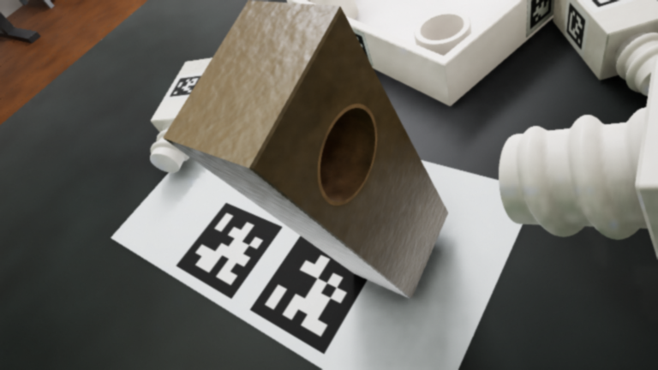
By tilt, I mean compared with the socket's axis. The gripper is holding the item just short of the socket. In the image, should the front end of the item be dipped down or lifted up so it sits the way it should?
up

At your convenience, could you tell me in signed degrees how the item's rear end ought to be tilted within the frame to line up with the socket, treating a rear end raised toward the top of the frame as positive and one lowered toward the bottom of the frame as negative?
-15.9°

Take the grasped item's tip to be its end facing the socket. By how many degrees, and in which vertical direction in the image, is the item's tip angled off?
15.9° down

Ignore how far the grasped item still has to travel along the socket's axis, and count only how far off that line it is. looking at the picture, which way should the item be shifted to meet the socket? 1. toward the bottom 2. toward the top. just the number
1

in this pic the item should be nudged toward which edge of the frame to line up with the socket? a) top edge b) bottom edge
b

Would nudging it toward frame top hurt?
Yes

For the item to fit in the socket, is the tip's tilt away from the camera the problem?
Yes

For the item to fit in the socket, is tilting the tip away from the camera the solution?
No

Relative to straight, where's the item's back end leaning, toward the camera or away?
It's leaning toward the camera.

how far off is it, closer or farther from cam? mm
closer, 2 mm
